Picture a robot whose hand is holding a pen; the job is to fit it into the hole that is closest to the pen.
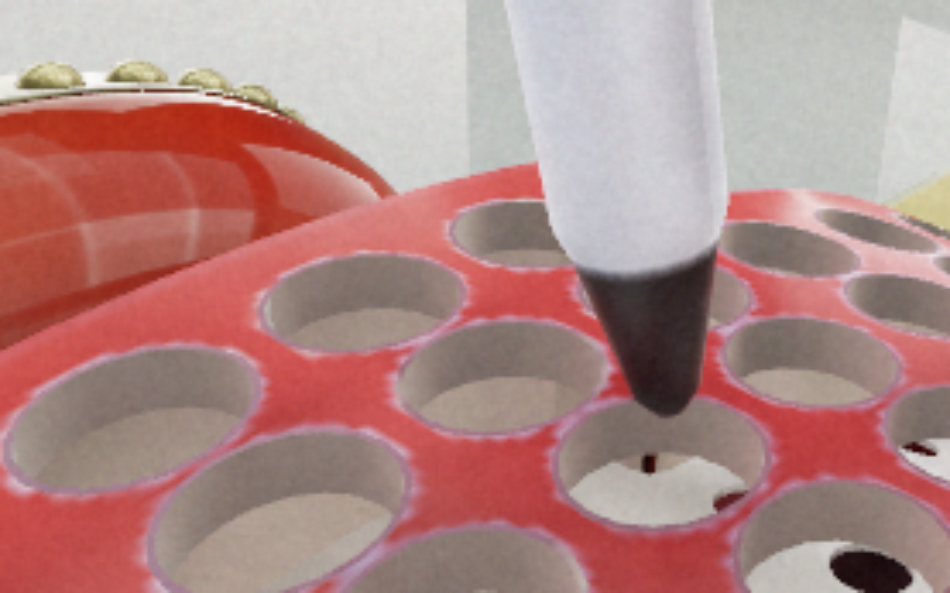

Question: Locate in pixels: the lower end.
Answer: [669, 406]
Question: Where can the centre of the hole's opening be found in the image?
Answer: [665, 459]
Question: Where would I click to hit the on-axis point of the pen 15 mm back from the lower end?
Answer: [637, 190]
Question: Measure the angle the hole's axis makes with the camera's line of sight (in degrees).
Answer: 51°
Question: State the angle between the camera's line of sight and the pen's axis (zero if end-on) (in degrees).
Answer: 57°
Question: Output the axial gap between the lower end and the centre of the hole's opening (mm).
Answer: 4.4 mm
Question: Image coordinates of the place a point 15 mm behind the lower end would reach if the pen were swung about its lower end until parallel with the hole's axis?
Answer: [683, 197]
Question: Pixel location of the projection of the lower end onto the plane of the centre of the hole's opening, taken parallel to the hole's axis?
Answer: [665, 461]
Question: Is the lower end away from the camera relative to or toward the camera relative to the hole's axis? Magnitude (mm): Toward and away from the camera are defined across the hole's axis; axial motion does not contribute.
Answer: toward, 0.2 mm
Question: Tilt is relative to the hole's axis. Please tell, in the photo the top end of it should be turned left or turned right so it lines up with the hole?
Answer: right
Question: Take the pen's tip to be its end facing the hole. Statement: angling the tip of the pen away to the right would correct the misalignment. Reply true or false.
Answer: false
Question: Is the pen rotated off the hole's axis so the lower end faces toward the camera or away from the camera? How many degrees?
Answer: toward, 4°
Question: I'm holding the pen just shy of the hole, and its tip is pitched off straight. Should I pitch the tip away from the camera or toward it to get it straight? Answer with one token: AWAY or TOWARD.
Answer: AWAY
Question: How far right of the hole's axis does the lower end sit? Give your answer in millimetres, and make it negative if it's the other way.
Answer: 0.0
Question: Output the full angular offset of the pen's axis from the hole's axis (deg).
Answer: 11°
